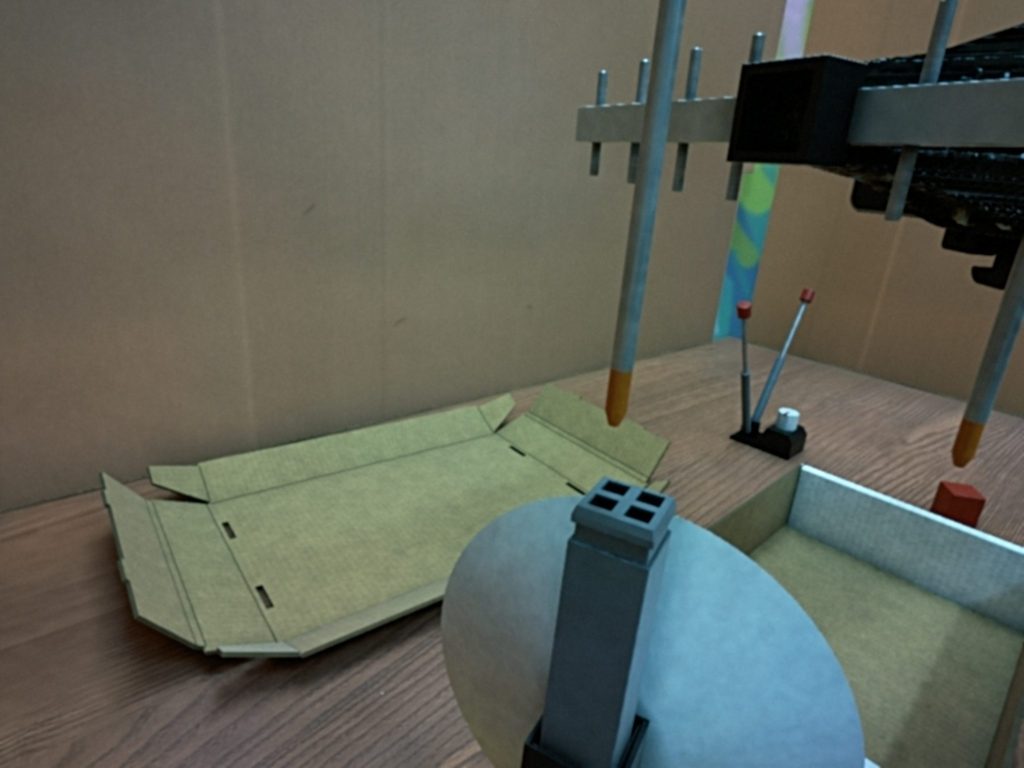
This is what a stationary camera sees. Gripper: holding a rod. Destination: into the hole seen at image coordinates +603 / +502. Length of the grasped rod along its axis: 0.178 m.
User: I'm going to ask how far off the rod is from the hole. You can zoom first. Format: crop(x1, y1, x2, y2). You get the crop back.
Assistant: crop(460, 270, 760, 570)
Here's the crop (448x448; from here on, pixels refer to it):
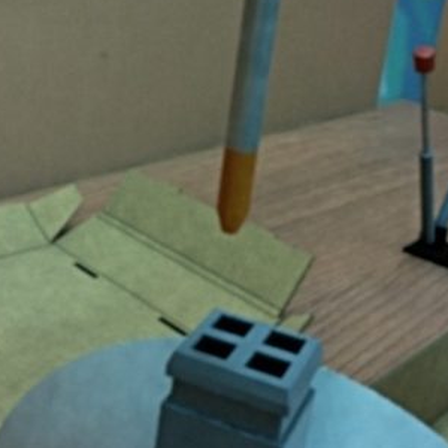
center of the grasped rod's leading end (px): [229, 232]
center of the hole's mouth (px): [214, 347]
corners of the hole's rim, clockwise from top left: [202, 333], [238, 344], [225, 361], [188, 349]
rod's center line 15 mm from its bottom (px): [242, 141]
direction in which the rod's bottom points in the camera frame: [-0.08, 0.95, 0.30]
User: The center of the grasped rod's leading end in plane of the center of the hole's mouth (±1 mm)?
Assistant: no
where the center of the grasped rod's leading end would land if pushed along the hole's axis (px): [215, 327]
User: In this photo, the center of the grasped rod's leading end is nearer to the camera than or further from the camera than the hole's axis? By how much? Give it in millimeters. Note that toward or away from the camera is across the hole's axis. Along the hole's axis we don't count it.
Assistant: 6.5 mm further
